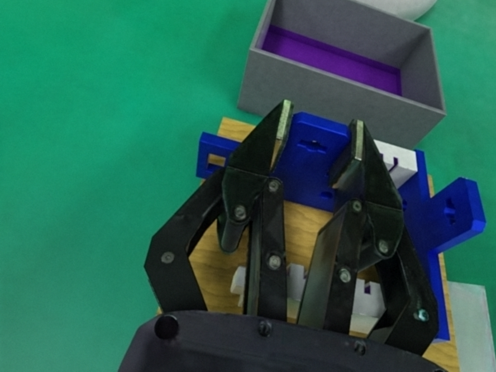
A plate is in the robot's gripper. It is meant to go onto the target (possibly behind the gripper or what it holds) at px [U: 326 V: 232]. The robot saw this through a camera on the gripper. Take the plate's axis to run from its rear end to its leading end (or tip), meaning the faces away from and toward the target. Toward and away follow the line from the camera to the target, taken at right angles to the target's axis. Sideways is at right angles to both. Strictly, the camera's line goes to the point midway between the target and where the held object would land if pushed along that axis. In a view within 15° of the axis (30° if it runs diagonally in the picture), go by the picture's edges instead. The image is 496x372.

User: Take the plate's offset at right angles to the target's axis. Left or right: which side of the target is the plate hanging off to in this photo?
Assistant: left

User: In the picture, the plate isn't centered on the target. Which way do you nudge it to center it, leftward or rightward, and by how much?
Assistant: Rightward, 32.0 mm

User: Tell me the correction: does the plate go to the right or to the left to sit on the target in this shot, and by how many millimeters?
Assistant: To the right, 32.0 millimeters
